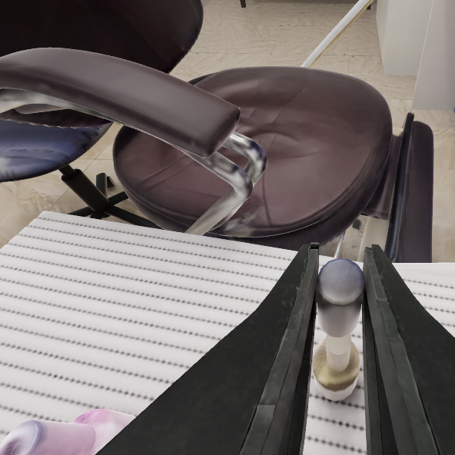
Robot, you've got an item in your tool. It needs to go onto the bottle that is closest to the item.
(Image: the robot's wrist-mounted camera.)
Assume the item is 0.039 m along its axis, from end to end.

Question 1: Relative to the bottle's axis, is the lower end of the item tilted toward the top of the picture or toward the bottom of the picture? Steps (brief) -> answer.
Lower end at [338, 315]
30 mm back along its center line: [340, 289]
If it were straight, that would be at [338, 280]
The difference has a component of 8.7 px toward the bottom of the picture
At about 3.23 px/mm, that's 8.7 / 3.23 = 2.7 mm
Its tail end leans asin(2.7 / 30) = 5° that way, so its lower end points toward the top of the picture
=> Up

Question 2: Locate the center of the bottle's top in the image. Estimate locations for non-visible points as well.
[338, 339]

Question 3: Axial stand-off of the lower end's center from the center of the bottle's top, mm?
Can't tell exactly from nearly end-on: about 20 to 37 mm. A side view would settle it.

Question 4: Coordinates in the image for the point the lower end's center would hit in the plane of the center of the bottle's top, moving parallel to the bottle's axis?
[338, 340]
